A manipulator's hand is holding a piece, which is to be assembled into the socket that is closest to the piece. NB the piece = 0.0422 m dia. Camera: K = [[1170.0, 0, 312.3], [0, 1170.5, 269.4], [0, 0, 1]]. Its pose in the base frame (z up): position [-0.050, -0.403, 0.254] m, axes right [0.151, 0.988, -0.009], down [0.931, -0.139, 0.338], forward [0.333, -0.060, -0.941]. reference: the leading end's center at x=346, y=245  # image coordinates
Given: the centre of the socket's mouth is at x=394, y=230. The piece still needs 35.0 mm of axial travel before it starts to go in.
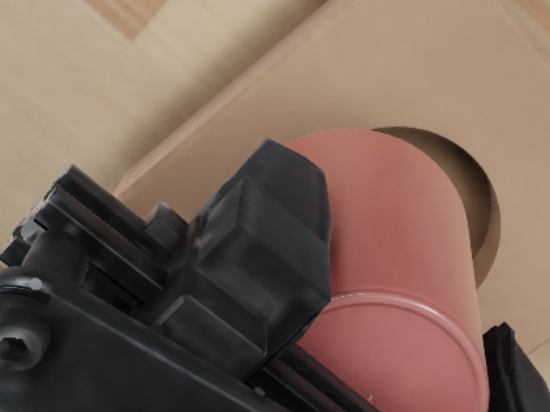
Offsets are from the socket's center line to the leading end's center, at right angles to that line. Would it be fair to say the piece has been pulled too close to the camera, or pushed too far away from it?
pulled
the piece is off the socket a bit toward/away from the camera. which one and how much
toward, 9.8 mm
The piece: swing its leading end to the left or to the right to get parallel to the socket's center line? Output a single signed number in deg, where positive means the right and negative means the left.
1
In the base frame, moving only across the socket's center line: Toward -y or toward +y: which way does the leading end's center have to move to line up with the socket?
+y
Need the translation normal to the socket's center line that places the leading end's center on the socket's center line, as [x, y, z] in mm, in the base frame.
[10.0, 9.2, 0.0]
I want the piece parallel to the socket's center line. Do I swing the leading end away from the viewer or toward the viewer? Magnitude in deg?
Away, 5°
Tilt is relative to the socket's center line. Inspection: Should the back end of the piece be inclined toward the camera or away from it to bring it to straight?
The back end should be inclined 5° toward the camera.
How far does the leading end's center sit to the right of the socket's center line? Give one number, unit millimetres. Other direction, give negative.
-9.3
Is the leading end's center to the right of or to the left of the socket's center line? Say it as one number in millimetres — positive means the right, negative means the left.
-9.3
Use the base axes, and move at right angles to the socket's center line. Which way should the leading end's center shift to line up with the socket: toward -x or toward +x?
+x
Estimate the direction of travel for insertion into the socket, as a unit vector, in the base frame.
[0.00, 0.00, -1.00]
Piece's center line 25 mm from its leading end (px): x=354, y=309
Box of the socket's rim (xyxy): [289, 127, 500, 327]
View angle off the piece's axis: 23°
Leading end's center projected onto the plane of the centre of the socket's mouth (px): x=343, y=189
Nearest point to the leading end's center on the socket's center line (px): x=406, y=292
